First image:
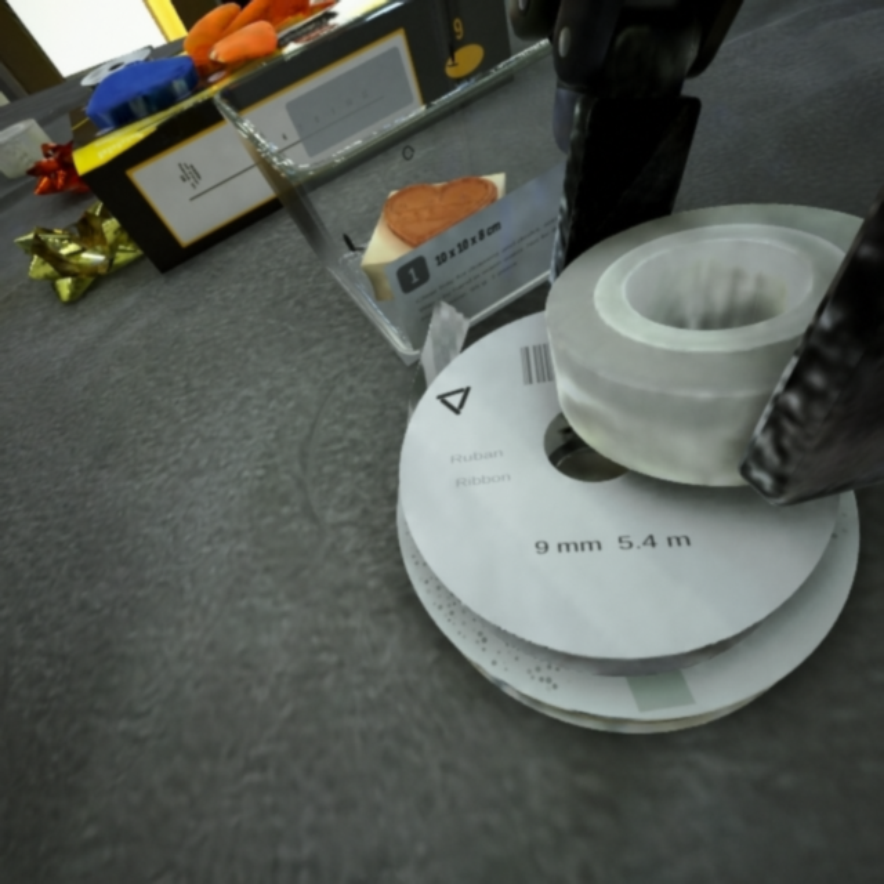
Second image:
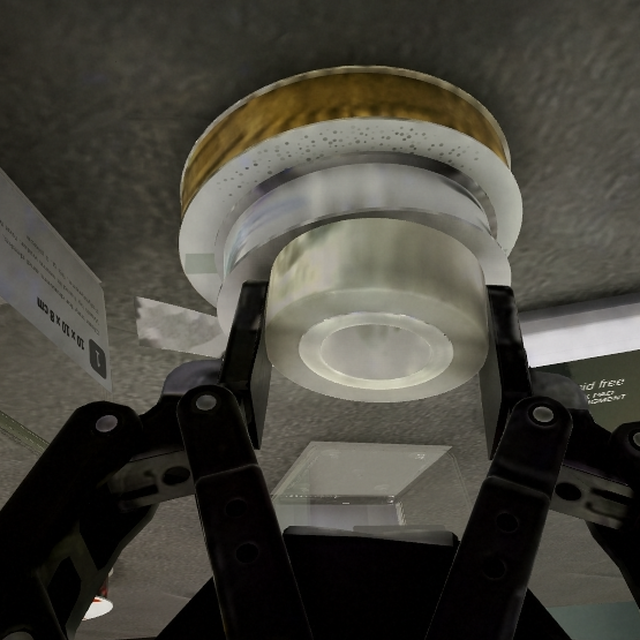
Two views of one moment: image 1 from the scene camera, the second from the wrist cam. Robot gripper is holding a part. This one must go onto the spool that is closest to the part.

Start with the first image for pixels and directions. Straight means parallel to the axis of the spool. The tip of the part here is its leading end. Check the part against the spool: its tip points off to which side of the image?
Right
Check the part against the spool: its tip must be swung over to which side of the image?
Left
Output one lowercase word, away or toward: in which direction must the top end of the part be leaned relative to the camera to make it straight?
toward
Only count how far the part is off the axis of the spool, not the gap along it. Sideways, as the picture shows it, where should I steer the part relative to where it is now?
Further left
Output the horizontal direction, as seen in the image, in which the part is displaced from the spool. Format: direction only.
right
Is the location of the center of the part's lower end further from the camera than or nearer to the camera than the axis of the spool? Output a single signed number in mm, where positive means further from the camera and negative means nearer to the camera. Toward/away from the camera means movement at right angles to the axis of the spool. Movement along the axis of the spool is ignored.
13
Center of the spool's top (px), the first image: (592, 439)
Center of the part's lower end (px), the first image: (698, 371)
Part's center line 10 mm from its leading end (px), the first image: (702, 327)
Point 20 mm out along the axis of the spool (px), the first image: (590, 374)
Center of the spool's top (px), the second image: (366, 306)
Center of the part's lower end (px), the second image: (373, 286)
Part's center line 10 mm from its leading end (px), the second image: (372, 319)
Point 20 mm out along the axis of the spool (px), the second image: (375, 369)
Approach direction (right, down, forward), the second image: [-0.13, -0.86, 0.50]
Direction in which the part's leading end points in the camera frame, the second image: [0.03, -0.85, 0.52]
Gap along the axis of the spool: 8 mm
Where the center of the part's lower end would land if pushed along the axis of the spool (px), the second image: (369, 260)
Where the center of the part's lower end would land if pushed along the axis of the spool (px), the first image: (692, 397)
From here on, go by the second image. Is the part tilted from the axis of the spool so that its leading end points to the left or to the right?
Right
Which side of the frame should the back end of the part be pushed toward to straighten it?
Right
